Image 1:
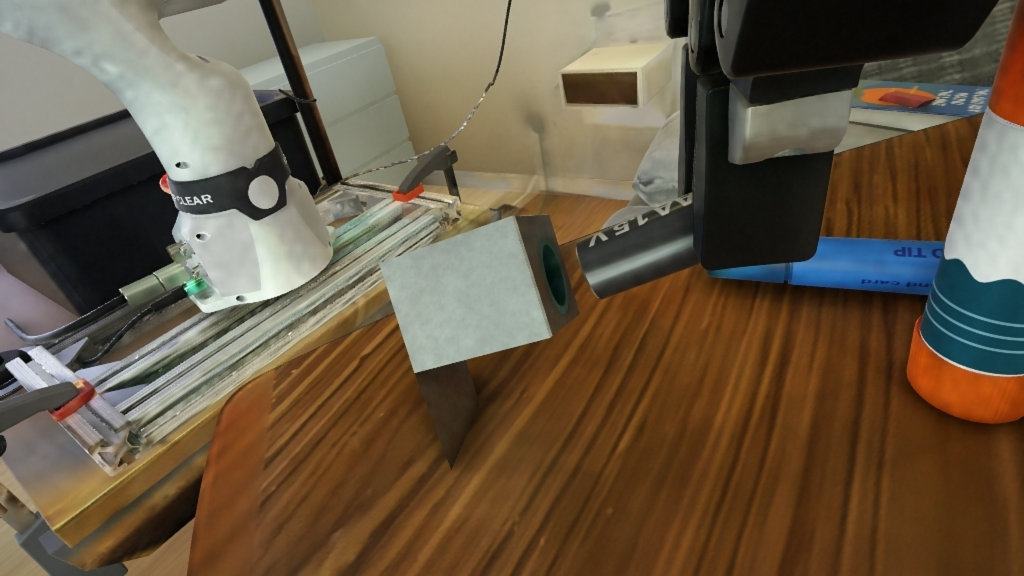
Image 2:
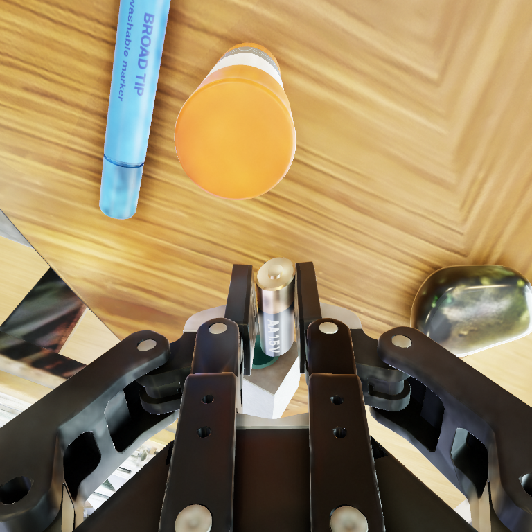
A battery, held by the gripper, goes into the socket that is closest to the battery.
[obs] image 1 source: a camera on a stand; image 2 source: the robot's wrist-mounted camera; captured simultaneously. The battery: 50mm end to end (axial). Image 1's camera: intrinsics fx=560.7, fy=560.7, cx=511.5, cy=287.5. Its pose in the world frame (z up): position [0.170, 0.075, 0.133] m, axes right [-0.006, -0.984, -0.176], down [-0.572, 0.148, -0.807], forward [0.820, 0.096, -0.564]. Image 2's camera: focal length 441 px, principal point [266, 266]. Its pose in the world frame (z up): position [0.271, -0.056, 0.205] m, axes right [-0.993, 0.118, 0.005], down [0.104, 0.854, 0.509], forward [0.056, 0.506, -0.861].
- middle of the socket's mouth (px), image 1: [554, 275]
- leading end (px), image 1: [586, 271]
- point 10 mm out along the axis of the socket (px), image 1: [591, 263]
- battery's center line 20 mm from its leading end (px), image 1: [668, 238]
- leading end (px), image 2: [277, 343]
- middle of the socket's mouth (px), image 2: [261, 350]
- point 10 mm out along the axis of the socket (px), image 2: [262, 338]
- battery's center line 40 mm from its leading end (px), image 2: [275, 287]
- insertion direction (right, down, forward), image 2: [-0.04, 0.69, 0.72]
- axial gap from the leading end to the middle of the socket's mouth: 10.0 mm
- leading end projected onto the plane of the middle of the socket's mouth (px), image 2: [275, 355]
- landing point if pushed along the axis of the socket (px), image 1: [548, 282]
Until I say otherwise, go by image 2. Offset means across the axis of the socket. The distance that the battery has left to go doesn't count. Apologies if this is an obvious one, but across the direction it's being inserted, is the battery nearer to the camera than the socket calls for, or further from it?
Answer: nearer
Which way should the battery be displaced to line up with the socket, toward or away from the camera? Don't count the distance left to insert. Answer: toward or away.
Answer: away
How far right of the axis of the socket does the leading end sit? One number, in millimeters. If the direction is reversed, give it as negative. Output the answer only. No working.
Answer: 6.7
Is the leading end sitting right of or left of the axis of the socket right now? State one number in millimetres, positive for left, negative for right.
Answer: -6.7
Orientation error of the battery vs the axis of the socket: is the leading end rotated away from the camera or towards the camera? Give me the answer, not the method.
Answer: away
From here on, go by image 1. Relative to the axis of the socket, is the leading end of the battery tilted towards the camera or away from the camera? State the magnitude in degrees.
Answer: towards, 1 degree
